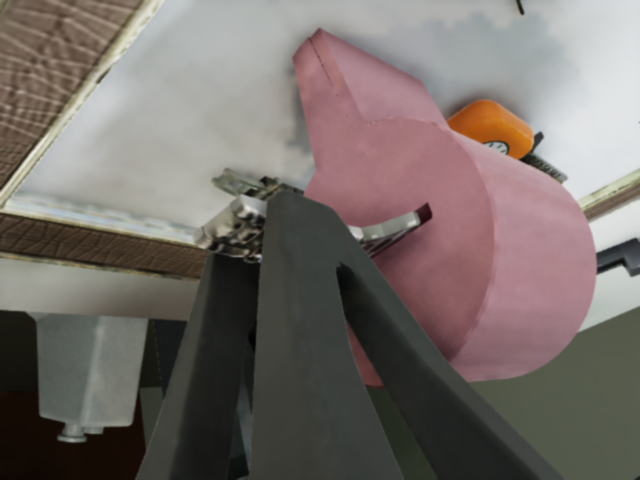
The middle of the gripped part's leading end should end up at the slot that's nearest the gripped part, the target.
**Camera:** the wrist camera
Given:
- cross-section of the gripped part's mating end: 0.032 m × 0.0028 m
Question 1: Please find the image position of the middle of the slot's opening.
[373, 249]
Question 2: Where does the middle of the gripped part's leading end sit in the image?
[363, 256]
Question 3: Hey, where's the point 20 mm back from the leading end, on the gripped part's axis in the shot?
[290, 244]
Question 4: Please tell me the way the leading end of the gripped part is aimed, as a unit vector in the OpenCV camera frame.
[0.74, 0.14, 0.65]
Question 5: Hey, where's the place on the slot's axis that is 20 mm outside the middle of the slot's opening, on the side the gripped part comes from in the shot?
[303, 237]
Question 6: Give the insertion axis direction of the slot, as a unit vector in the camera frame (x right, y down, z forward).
[0.73, 0.13, 0.67]
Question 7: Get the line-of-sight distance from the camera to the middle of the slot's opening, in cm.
11.9 cm
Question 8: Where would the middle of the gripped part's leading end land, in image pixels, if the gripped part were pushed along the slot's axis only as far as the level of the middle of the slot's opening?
[371, 257]
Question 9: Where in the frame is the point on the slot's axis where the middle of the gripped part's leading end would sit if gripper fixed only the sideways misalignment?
[365, 247]
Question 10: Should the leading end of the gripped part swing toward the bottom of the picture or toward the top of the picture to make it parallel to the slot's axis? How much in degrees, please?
0°
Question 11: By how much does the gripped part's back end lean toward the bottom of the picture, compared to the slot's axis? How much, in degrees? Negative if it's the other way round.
0
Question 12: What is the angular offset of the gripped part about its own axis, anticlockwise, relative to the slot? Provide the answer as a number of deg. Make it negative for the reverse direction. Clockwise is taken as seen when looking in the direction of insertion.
-1
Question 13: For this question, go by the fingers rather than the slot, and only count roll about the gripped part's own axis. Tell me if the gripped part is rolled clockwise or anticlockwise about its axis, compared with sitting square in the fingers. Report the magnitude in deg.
0°
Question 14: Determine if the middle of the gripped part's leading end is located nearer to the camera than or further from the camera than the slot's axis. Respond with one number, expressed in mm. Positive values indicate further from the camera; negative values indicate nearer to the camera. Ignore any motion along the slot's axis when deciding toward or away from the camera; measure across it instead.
0
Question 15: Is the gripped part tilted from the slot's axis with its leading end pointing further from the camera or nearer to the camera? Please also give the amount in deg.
Nearer, 1°
